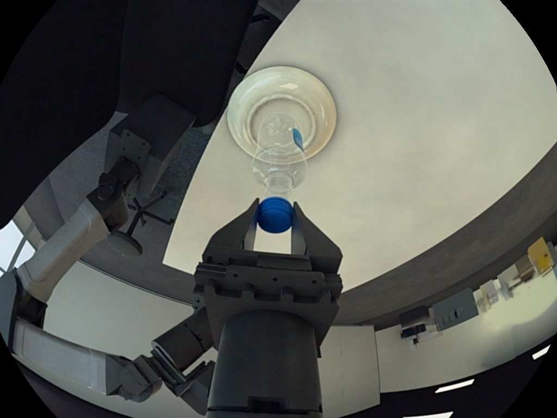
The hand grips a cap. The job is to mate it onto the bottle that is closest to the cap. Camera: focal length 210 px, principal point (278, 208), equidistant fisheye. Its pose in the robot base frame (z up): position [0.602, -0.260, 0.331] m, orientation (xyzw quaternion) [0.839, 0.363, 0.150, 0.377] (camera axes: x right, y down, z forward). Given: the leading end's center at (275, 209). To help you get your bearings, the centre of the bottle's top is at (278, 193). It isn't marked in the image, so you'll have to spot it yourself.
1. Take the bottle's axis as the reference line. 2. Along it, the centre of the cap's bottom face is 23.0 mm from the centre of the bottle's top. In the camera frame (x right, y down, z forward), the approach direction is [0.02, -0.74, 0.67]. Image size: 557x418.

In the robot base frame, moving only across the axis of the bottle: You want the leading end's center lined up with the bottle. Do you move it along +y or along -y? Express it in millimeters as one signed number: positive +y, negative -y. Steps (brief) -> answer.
Move right ≈ 2.3 mm, along [0.71, 0.70, 0.00]
Move farther from the camera ≈ 1.7 mm, along [0.70, -0.71, 0.00]
y: 2.3 × 0.7 + 1.7 × -0.71 = 0.4 mm
=> 0.4
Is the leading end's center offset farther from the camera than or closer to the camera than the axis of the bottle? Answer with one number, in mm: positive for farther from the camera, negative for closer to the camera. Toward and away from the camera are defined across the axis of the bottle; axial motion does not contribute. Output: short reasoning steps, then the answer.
Leading end at (275, 209), bottle at (278, 193)
Gap along the axis ≈ 23.0 mm
Pushed straight on, it lands at (276, 192)
Its miss has a component of 1.2 px closer to the camera
Scale that way ≈ 0.73 px/mm
Offset = 1.2 / 0.73 = 1.6 mm
=> -1.6
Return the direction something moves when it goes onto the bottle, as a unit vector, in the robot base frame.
[0.00, 0.00, -1.00]
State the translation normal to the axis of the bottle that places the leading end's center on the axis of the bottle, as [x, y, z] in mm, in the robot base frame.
[2.8, 0.4, 0.0]
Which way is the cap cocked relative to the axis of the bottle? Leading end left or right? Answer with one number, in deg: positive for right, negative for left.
0
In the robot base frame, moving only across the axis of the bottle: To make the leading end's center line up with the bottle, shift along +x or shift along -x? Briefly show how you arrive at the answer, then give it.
Move right ≈ 2.3 mm, along [0.71, 0.70, 0.00]
Move farther from the camera ≈ 1.7 mm, along [0.70, -0.71, 0.00]
x: 2.3 × 0.71 + 1.7 × 0.7 = 2.8 mm
=> +x
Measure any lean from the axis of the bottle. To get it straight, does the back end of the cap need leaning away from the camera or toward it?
Away from the camera
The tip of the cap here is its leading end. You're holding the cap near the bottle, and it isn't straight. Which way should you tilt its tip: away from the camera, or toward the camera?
toward
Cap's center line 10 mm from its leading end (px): (275, 217)
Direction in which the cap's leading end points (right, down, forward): [0.02, -0.69, 0.73]
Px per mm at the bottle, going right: 1.0
